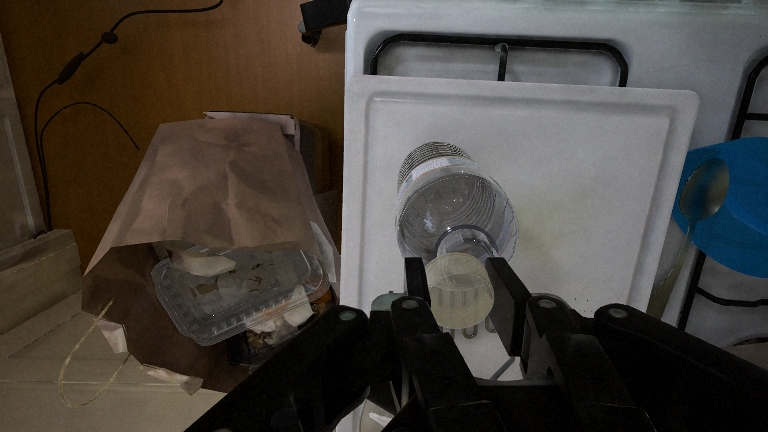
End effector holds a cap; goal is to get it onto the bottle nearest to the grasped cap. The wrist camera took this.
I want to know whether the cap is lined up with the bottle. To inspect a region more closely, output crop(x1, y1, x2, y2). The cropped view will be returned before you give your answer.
crop(380, 180, 550, 350)
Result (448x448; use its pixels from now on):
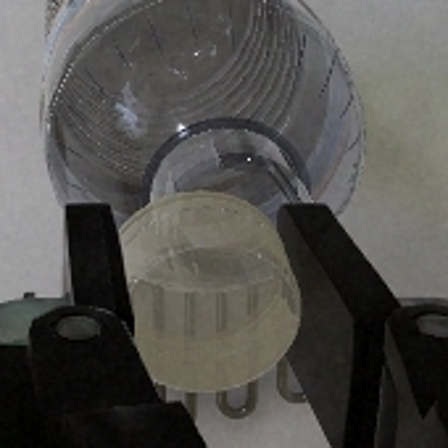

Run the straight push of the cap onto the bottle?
Not yet. Tilt the cap's tail end 9° towards the camera, pivoting on its leading end. Shift the cap 8.1 mm right and 1.9 mm towards the camera. Then guide it straight on.
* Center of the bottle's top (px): [234, 224]
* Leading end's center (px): [194, 269]
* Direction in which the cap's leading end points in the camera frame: [0.00, -0.41, 0.91]
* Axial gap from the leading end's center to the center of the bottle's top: 7.5 mm
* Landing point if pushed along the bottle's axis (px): [189, 249]
